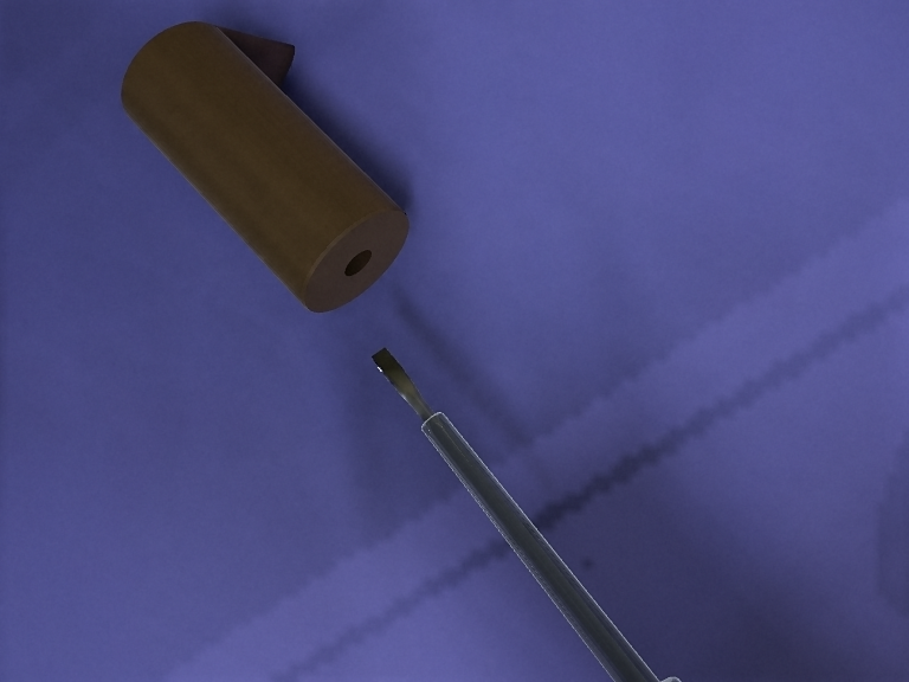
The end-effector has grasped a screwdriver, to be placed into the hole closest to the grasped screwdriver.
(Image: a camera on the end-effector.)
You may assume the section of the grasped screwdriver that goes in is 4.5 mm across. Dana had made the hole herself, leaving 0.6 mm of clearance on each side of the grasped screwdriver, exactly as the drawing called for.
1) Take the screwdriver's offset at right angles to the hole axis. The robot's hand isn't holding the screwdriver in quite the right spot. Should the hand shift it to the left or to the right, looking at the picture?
It should shift it to the right.
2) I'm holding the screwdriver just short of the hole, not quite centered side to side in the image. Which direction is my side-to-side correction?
Rightward.
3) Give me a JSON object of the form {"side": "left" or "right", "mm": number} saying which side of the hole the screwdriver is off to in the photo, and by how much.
{"side": "left", "mm": 7.8}
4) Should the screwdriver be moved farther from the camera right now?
No
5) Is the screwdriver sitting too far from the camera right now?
Yes
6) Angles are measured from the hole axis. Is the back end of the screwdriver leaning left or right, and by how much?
Left, 5°
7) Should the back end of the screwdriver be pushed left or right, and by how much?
Right, 5°
